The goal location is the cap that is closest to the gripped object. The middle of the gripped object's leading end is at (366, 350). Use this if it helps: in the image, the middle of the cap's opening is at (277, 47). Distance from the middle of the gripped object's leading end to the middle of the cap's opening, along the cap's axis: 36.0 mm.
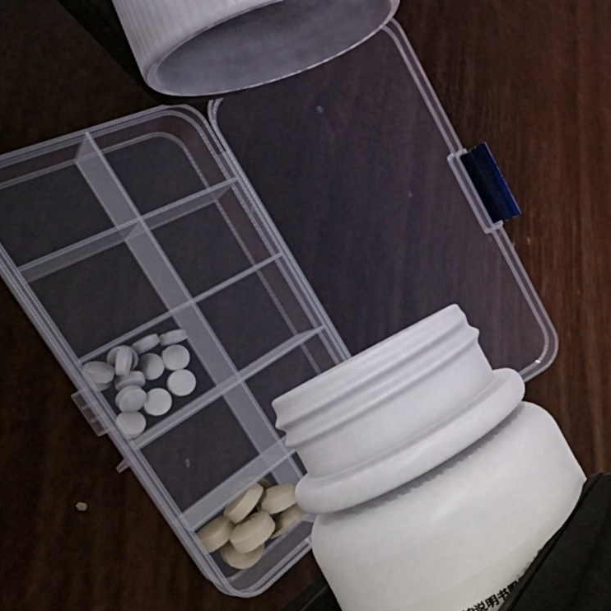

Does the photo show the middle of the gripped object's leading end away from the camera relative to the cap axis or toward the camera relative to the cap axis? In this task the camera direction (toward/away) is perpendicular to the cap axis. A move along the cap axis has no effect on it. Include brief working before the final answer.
Leading end at (366, 350), cap at (277, 47)
Gap along the axis ≈ 36.0 mm
Pushed straight in, it lands at (252, 50)
Its miss has a component of 4.5 px toward the camera
Scale that way ≈ 2.64 px/mm
Offset = 4.5 / 2.64 = 1.7 mm
=> Toward
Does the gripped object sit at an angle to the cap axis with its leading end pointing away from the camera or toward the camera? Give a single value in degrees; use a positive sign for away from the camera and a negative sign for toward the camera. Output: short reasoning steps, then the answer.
Leading end at (366, 350)
30 mm back along its center line: (483, 570)
If it were straight, that would be at (446, 562)
The difference has a component of 27.3 px toward the camera
At about 4.66 px/mm, that's 27.3 / 4.66 = 5.9 mm
Its back end leans asin(5.9 / 30) = 11° that way, so its leading end points away from the camera
=> 11
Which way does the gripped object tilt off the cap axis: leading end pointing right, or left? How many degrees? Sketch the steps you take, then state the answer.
Leading end at (366, 350)
30 mm back along its center line: (483, 570)
If it were straight, that would be at (446, 562)
The difference has a component of 31.0 px right
At about 8.02 px/mm, that's 31.0 / 8.02 = 3.9 mm
Its back end leans asin(3.9 / 30) = 7° that way, so its leading end points left
=> Left, 7 degrees
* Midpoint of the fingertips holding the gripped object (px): (526, 528)
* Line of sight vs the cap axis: 75 degrees
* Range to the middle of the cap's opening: 7.8 cm
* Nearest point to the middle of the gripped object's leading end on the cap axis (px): (386, 340)
